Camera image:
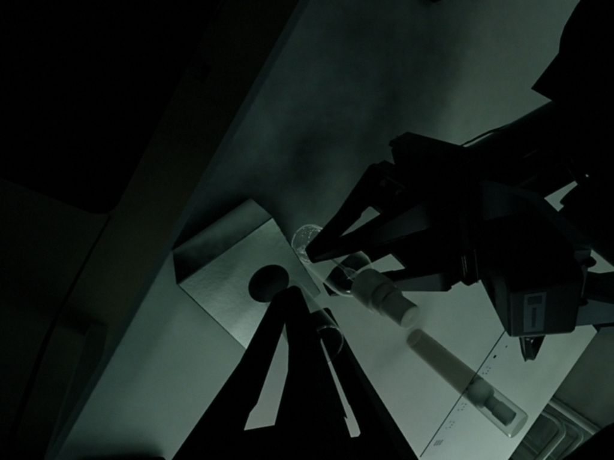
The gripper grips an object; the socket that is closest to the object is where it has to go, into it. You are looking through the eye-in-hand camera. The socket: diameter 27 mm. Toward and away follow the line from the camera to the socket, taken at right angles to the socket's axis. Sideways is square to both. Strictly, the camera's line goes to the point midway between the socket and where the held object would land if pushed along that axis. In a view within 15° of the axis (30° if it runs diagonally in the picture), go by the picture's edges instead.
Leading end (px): [285, 298]
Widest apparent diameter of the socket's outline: 44 px
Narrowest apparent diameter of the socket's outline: 34 px
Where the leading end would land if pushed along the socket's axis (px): [270, 278]
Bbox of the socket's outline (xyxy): [248, 264, 289, 302]

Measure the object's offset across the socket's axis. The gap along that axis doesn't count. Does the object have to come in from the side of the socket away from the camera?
No
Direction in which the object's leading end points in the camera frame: [-0.45, -0.32, 0.84]
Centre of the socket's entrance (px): [269, 284]
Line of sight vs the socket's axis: 36.9 degrees

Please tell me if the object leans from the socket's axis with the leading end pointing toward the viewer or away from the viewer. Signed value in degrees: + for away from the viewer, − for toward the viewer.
+1.0
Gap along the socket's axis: 24.2 mm
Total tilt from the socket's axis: 1.0 degrees
